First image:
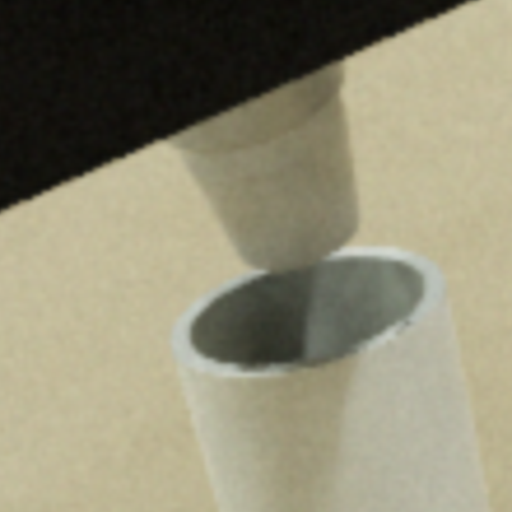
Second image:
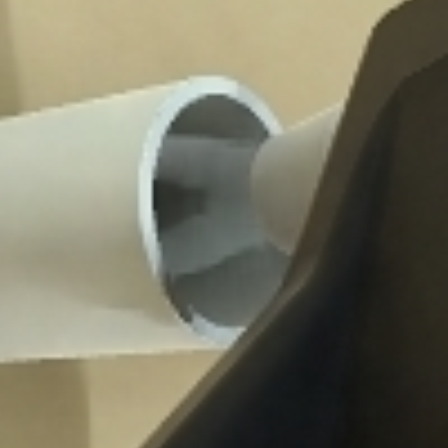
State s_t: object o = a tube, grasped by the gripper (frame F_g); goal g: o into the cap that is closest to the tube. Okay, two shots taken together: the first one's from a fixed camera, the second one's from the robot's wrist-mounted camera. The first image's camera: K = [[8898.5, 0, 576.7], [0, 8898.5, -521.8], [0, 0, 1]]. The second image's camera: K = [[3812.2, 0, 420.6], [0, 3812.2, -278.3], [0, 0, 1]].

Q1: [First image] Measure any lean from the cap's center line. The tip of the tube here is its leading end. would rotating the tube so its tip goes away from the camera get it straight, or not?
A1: no
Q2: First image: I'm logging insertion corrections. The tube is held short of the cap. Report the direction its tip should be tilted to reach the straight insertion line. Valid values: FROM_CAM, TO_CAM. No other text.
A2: TO_CAM
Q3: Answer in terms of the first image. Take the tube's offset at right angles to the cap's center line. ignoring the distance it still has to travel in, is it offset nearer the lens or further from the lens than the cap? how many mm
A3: further from the lens, 1.5 mm
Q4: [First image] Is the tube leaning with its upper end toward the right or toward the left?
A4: Its upper end is leaning toward the left.
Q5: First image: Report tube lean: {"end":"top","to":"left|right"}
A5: {"end":"top","to":"left"}
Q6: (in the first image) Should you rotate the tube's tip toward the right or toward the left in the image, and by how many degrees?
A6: Toward the left, 5°
